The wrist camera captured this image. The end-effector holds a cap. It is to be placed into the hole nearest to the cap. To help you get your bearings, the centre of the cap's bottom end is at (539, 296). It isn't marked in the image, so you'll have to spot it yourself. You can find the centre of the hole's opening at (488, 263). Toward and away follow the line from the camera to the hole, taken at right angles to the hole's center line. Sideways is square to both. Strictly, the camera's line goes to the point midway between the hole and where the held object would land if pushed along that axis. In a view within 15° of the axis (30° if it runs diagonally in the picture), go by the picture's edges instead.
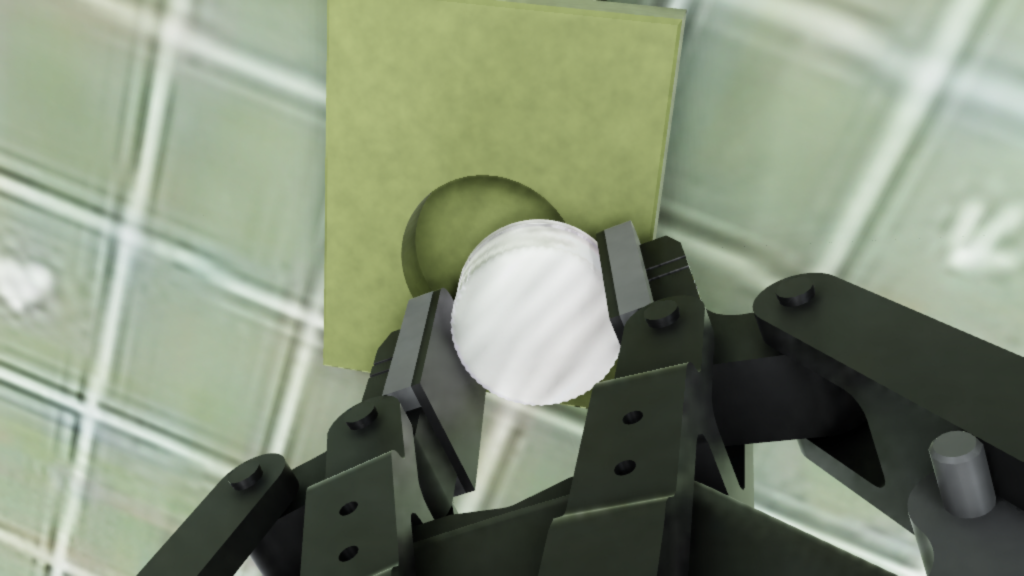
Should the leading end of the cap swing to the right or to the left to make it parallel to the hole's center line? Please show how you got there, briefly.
Leading end at (539, 296)
10 mm back along its center line: (538, 317)
If it were straight, that would be at (529, 315)
The difference has a component of 7.9 px to the right
At about 5.46 px/mm, that's 7.9 / 5.46 = 1.4 mm
Its rear end leans asin(1.4 / 10) = 8° that way, so its leading end points to the left
Final answer: Right
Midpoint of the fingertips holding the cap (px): (539, 318)
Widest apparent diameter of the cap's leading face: 163 px
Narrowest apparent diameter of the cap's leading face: 150 px
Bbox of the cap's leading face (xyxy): [458, 219, 621, 369]
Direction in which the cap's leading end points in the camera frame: [0.05, -0.37, 0.93]
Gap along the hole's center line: 2.7 mm
